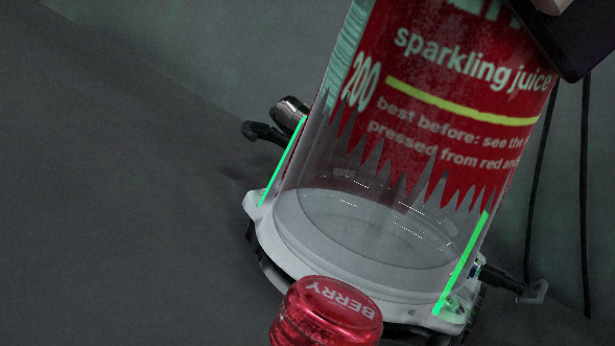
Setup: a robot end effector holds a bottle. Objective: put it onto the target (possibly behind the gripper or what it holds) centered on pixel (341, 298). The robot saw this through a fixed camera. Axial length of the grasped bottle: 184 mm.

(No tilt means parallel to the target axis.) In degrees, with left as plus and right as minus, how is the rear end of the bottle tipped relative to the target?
+2.8°
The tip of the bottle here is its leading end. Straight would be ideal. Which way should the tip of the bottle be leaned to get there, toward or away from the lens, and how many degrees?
Toward the lens, 1.7°
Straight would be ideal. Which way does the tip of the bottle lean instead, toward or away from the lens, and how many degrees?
Away from the lens, 1.7°
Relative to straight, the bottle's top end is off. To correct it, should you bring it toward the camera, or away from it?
away
